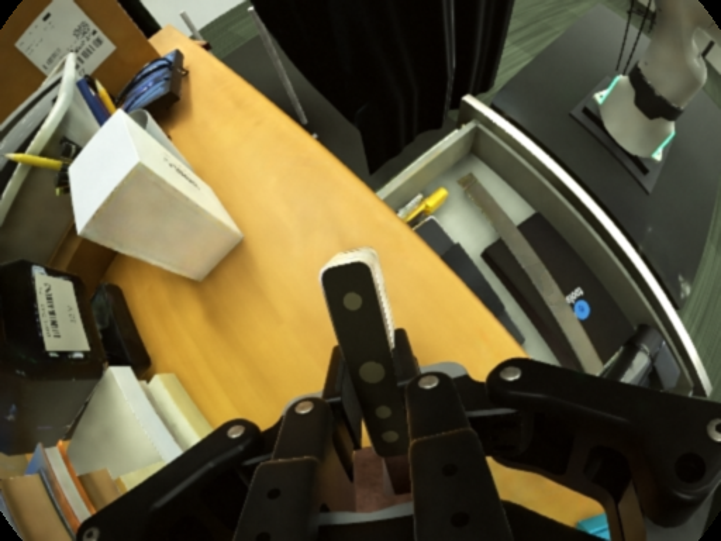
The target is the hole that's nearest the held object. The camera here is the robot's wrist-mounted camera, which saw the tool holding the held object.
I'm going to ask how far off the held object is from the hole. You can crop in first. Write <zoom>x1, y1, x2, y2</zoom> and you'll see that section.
<zoom>210, 191, 560, 541</zoom>
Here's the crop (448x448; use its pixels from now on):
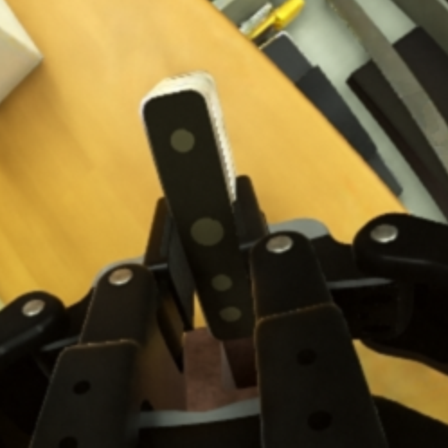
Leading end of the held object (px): x=238, y=315
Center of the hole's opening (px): x=247, y=358
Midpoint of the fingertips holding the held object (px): x=210, y=213
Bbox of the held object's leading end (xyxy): [215, 288, 261, 344]
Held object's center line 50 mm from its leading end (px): x=204, y=187
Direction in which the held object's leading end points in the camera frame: [0.24, 0.95, 0.19]
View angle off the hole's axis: 40°
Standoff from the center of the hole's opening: 14.4 mm
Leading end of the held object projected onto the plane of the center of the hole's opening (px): x=245, y=341
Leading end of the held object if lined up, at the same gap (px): x=240, y=332
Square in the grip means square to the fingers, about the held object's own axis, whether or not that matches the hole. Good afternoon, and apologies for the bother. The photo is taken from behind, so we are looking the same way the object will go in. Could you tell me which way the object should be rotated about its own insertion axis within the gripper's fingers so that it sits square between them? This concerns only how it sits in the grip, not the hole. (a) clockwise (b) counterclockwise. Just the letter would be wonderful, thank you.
b
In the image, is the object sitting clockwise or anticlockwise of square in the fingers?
clockwise
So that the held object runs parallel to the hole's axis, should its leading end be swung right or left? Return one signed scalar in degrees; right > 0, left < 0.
-1
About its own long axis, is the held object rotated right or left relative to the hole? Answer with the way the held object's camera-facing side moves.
Left
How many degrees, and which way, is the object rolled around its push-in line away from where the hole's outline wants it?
4° clockwise.
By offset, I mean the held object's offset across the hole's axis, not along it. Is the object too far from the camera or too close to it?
Too far from the camera, by 8.4 mm.
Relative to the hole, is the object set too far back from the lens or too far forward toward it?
Too far back from the lens, 8.4 mm.
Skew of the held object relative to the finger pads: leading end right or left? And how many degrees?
Left, 1°
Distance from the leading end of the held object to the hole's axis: 8.4 mm
